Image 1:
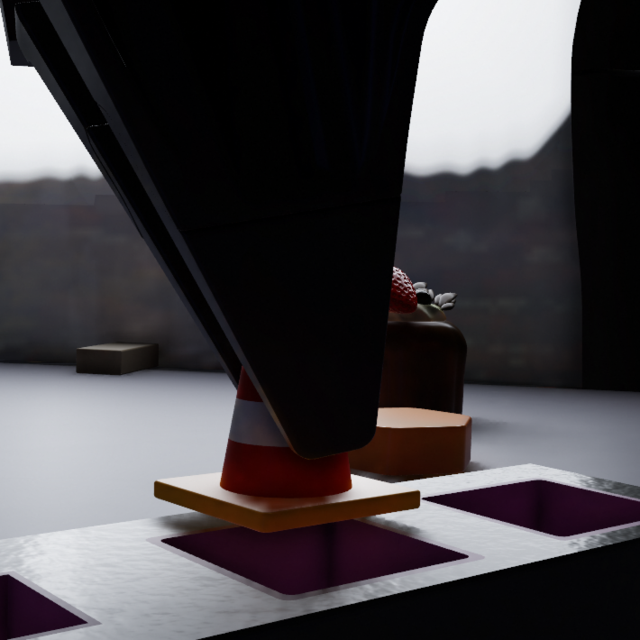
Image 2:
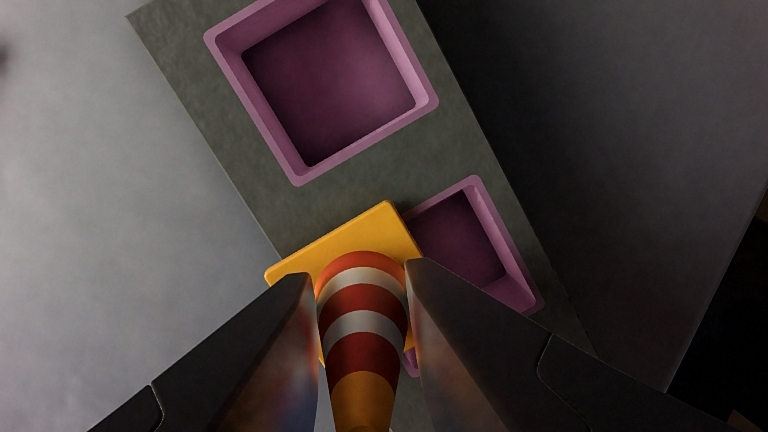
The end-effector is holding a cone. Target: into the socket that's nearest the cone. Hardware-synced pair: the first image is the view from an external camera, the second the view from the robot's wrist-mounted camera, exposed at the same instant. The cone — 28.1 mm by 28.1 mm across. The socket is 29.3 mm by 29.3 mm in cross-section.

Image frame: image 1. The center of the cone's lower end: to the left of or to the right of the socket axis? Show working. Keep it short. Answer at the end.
Leading end at (285, 502), socket at (312, 548)
Gap along the axis ≈ 2.3 mm
Pushed straight in, it lands at (285, 518)
Its miss has a component of 28.1 px to the left
Scale that way ≈ 7.31 px/mm
Offset = 28.1 / 7.31 = 3.8 mm
Answer: left
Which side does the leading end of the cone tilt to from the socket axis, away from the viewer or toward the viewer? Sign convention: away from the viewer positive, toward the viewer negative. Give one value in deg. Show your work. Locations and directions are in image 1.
If it were straight, the cone would be seen about 77° from end-on
It's seen about 78° from end-on
Its rear end leans 78 - 77 = 1° away from the viewer, so its leading end points toward the viewer
Answer: -1
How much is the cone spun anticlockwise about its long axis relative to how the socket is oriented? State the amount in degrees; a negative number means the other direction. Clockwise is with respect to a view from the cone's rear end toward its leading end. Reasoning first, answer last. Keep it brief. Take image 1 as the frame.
Across its leading end, its midline runs from (203, 514) to (359, 492)
Matched to the socket, that would run from (202, 514) to (360, 492)
So it's rolled about 1° anticlockwise
Answer: 1
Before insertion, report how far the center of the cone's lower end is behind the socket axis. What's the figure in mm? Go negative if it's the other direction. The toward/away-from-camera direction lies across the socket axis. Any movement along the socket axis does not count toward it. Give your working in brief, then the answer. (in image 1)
Image 1: leading end at (285, 502), socket at (312, 548)
Image 2: leading end at (363, 293), socket at (443, 280)
Let g be the gap along the axis, d the offset away from image 1's camera, and s the offset to the right in image 1
s ≈ -3.8 mm
In image 1 it looks 6.3 mm out along the axis: 0.97 g + 0.26 d = 6.3
In image 2 it looks -15.1 mm across the axis (right is positive): -0.8 d + 0.6 s = -15.1
Solving: g = 2.2 mm, d = 16.0 mm
Answer: 16.0
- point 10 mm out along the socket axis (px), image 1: (314, 471)
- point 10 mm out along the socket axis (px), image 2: (453, 297)
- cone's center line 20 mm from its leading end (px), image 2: (363, 338)
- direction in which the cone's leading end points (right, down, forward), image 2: [-0.04, -0.19, 0.98]
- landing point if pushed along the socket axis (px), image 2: (363, 289)
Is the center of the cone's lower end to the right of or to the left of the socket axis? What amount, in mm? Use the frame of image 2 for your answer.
left, 16.1 mm
